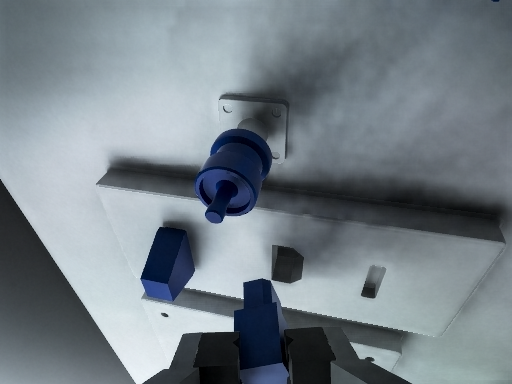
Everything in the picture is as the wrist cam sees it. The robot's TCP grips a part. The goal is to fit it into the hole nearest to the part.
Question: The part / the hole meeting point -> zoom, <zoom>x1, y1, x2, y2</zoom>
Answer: <zoom>140, 154, 370, 384</zoom>
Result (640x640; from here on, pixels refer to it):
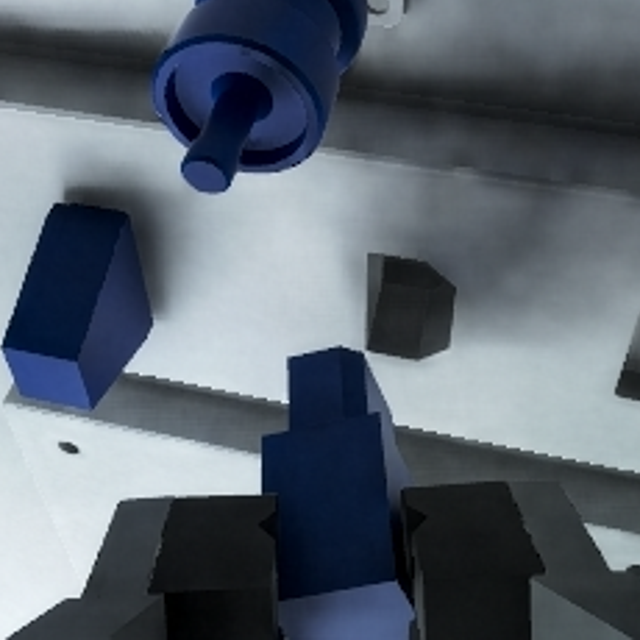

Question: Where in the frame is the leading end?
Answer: [343, 391]

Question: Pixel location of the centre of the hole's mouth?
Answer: [405, 310]

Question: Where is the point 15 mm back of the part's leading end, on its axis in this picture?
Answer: [352, 520]

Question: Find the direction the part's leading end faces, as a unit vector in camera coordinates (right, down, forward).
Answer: [-0.04, -0.63, 0.78]

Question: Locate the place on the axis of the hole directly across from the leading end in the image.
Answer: [392, 376]

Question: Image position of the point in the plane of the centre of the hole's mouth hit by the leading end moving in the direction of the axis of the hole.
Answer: [359, 326]

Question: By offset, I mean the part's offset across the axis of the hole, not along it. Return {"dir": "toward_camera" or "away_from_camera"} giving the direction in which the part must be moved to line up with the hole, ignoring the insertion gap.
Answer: {"dir": "toward_camera"}

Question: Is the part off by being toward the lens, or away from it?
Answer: Away from the lens, 5 mm.

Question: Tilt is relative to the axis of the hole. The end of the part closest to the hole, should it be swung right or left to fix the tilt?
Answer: It should be swung right.

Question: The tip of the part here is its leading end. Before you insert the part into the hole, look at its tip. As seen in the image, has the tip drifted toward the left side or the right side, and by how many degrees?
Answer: The left side, 15.1 degrees

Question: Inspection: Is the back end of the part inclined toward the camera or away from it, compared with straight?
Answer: The back end is inclined 3.1° toward the camera.
